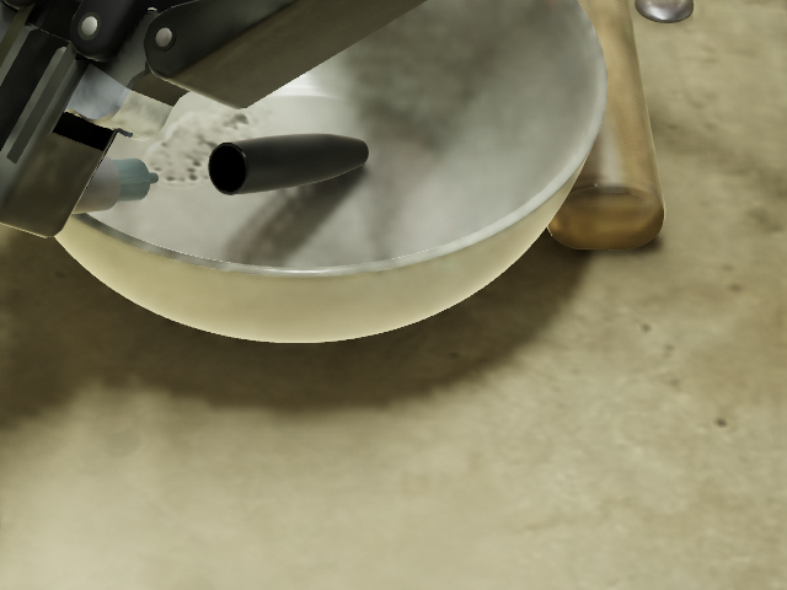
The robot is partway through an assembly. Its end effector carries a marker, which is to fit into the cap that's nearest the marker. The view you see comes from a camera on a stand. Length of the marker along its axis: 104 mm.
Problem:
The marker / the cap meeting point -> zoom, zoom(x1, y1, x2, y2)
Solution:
zoom(60, 20, 390, 350)
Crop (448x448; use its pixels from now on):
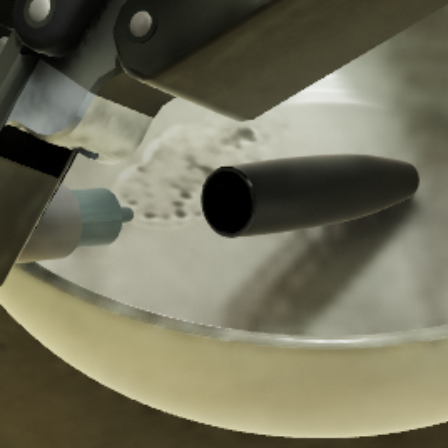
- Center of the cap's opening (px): (227, 202)
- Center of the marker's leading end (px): (131, 214)
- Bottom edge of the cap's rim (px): (231, 233)
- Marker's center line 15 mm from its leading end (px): (63, 220)
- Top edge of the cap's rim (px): (223, 170)
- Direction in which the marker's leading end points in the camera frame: [0.65, -0.09, 0.75]
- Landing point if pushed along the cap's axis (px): (251, 198)
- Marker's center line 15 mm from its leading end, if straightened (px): (69, 222)
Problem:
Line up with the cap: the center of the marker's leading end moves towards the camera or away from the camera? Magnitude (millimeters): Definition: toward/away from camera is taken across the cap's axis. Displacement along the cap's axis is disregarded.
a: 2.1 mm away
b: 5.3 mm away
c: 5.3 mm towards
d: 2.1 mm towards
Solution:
b
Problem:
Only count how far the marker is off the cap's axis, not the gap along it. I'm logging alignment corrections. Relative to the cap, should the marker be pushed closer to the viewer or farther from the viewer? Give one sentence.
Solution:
It should be pushed farther from the viewer.
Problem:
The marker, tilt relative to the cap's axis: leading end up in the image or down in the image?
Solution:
Down
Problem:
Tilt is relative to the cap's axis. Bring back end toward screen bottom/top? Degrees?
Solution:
Toward screen bottom, 2°
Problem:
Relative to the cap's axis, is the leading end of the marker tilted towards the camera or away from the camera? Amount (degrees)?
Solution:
Towards, 4 degrees
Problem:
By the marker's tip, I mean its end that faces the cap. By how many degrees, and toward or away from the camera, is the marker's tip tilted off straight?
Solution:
4 degrees, toward the camera.
